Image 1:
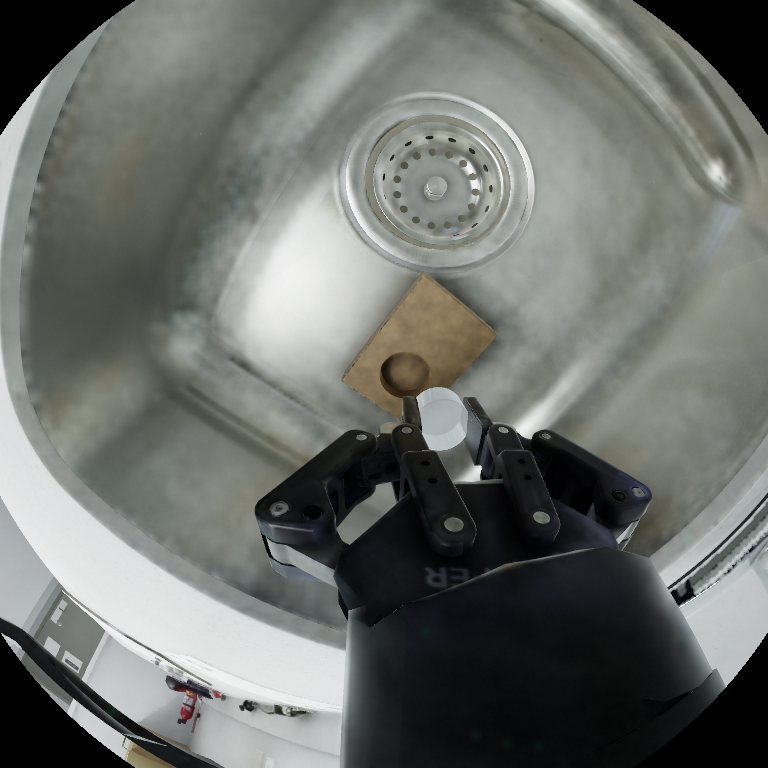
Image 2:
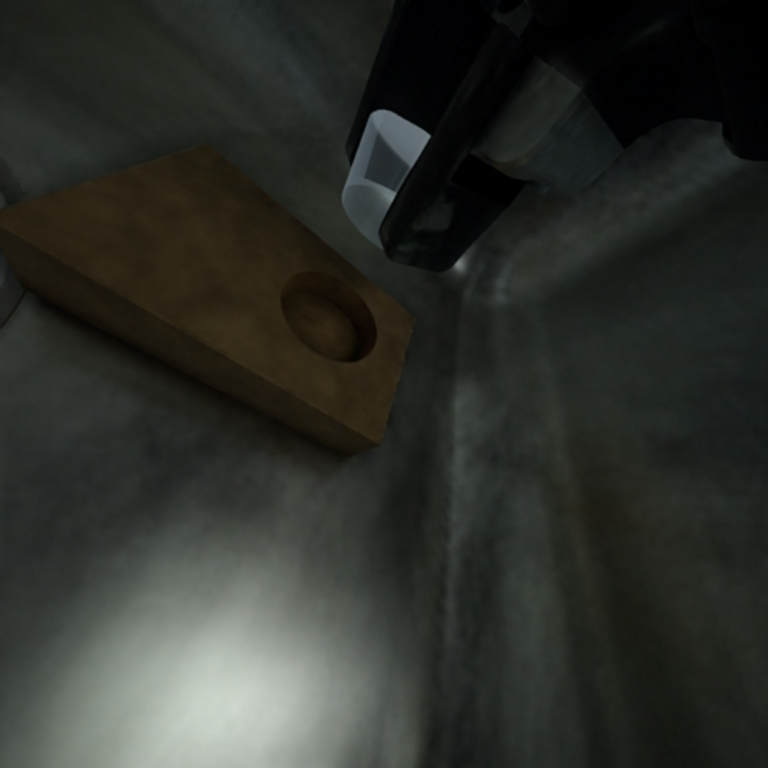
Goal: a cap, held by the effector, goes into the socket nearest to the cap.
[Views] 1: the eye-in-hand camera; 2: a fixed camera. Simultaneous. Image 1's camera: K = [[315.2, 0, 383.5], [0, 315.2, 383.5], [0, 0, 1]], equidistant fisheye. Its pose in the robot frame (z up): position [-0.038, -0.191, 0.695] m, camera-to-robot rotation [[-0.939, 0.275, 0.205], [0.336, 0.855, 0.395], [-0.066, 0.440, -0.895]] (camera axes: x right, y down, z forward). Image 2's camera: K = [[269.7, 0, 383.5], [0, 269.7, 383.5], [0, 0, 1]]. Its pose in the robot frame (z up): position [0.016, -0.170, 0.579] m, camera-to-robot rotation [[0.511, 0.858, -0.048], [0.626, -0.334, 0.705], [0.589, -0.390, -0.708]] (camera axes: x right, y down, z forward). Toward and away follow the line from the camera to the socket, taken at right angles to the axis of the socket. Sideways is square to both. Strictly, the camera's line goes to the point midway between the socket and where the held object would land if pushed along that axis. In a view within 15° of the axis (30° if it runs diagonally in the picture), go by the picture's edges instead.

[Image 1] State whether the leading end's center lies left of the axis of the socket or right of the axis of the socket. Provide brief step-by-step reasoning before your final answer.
Leading end at [436, 412], socket at [405, 375]
Gap along the axis ≈ 21.9 mm
Pushed straight in, it lands at [434, 393]
Its miss has a component of 27.4 px right
Scale that way ≈ 1.63 px/mm
Offset = 27.4 / 1.63 = 16.8 mm
Final answer: Right
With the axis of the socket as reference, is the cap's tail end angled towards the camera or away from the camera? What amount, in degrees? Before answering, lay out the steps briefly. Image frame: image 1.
If it were straight, the cap would be seen about 32° from end-on
It's seen about 26° from end-on
Its tail end leans 32 - 26 = 6° towards the camera, so its leading end points away from the camera
Final answer: 6° towards
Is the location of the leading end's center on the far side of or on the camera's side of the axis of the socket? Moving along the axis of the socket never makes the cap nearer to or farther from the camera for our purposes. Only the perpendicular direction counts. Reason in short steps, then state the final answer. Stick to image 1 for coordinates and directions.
Image 1: leading end at [436, 412], socket at [405, 375]
Image 2: leading end at [391, 222], socket at [333, 315]
Let g be the gap along the axis, d the offset away from image 1's camera, and s the offset to the right in image 1
s ≈ 16.8 mm
In image 1 it looks 19.9 mm out along the axis: 0.42 g + 0.9 d - 0.1 s = 19.9
In image 2 it looks 30.6 mm out along the axis: 0.73 g + 0.52 d + 0.45 s = 30.6
Solving: g = 21.7 mm, d = 13.9 mm
Final answer: Far side
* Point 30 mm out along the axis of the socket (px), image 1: [404, 400]
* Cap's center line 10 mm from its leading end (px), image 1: [439, 419]
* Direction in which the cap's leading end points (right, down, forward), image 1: [0.00, -0.32, 0.95]
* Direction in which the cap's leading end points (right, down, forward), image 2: [-0.47, 0.44, 0.76]
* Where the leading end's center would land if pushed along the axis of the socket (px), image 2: [352, 274]
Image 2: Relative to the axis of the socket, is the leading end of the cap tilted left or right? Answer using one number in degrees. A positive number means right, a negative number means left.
+8
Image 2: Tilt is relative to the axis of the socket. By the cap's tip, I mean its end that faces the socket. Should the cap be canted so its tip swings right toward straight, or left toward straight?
Left
